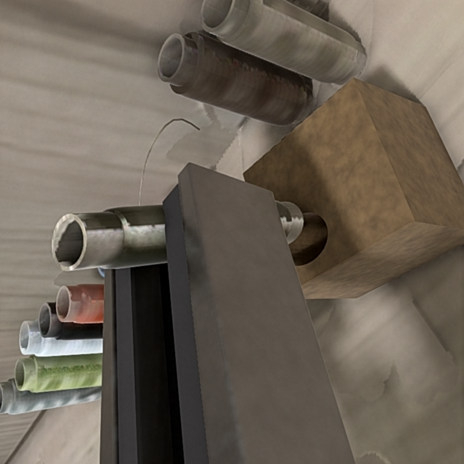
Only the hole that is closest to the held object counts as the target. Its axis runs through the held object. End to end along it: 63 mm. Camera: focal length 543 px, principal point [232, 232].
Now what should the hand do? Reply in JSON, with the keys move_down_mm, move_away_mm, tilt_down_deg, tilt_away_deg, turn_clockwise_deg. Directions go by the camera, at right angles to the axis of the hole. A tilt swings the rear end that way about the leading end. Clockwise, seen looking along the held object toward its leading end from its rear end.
{"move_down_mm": 3.6, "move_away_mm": -4.7, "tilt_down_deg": -8, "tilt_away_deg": 4, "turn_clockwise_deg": 0}
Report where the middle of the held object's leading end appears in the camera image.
[282, 224]
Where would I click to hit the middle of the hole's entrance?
[302, 239]
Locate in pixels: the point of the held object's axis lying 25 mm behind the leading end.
[213, 230]
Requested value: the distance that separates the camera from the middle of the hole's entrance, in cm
14.7 cm
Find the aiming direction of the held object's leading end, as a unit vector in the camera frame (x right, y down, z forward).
[0.72, -0.07, 0.69]
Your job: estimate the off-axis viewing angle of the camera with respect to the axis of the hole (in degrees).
43
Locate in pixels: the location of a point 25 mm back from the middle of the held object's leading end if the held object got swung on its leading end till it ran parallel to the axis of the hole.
[209, 215]
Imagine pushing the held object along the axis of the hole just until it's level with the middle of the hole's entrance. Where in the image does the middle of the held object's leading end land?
[290, 225]
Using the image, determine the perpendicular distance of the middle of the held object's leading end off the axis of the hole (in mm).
6.0
